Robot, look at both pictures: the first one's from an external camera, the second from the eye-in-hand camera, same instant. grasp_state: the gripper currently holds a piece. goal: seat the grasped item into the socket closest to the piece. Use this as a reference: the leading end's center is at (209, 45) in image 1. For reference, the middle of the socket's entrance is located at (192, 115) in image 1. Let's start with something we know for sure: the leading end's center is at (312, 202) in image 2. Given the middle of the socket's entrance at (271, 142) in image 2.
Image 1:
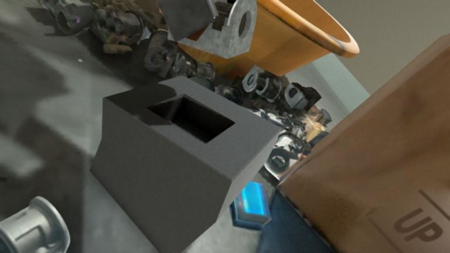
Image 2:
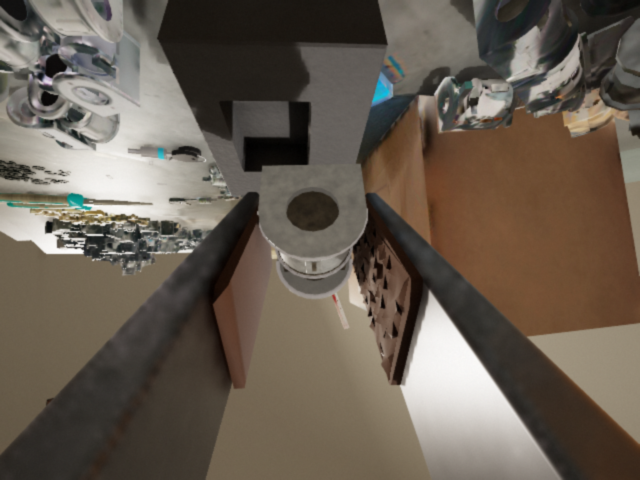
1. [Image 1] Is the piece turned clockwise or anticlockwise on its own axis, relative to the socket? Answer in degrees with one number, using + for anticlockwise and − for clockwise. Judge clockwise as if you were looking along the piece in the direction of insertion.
2.7
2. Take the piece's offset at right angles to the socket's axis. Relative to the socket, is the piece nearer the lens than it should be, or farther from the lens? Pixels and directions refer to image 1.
Farther
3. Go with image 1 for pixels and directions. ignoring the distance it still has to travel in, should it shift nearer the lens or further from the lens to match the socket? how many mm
nearer the lens, 19 mm
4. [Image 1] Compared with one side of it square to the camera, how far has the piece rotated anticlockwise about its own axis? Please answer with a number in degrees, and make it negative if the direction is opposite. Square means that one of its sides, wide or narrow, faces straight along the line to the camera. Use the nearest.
-29.2
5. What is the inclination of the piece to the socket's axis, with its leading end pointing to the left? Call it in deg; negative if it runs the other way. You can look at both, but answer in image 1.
-5.3
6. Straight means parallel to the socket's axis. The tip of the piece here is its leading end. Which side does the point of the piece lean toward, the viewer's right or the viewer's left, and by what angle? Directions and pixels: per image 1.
The viewer's right, 5.3°
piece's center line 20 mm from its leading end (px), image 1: (215, 6)
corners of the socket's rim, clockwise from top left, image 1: (145, 107), (183, 93), (236, 122), (205, 144)
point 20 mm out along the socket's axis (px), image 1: (200, 83)
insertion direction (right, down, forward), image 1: [-0.27, 0.81, 0.51]
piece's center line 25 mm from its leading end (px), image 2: (314, 270)
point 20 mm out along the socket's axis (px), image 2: (270, 181)
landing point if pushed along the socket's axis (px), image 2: (309, 125)
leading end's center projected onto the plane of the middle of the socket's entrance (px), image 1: (196, 100)
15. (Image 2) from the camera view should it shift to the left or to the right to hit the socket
to the left
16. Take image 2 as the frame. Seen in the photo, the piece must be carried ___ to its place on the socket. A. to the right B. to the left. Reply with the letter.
B
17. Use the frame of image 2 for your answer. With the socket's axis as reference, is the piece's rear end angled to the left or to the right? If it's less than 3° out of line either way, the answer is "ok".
ok
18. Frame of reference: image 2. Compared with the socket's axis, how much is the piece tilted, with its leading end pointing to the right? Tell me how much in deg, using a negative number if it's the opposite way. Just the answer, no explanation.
1.4
